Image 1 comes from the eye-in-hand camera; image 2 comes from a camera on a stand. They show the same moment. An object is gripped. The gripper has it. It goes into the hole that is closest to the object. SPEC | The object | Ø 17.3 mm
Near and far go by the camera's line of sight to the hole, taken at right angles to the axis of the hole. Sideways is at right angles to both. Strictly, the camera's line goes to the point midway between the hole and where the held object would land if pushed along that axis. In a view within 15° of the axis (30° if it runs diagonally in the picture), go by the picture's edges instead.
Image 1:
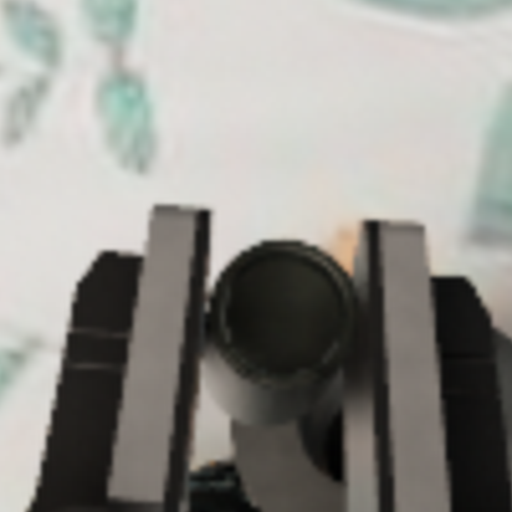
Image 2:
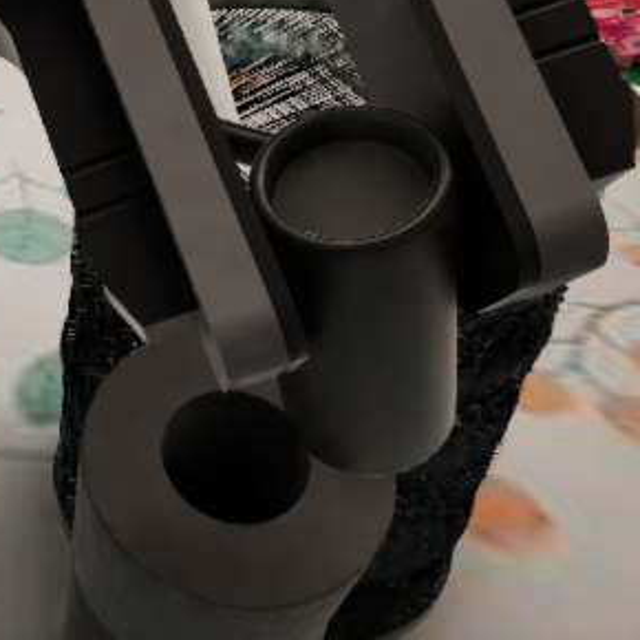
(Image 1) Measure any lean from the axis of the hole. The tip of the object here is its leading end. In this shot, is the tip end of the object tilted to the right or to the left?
It's tilted to the left.

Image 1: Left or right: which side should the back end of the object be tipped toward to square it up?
Left

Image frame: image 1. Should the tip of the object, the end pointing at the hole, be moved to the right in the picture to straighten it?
Yes

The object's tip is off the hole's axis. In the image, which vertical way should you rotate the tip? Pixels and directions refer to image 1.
Down

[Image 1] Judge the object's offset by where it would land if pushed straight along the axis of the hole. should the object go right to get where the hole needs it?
yes

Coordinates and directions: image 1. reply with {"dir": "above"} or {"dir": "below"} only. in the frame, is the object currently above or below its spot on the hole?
{"dir": "above"}

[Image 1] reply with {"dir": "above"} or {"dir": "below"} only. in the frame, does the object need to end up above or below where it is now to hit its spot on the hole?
{"dir": "below"}
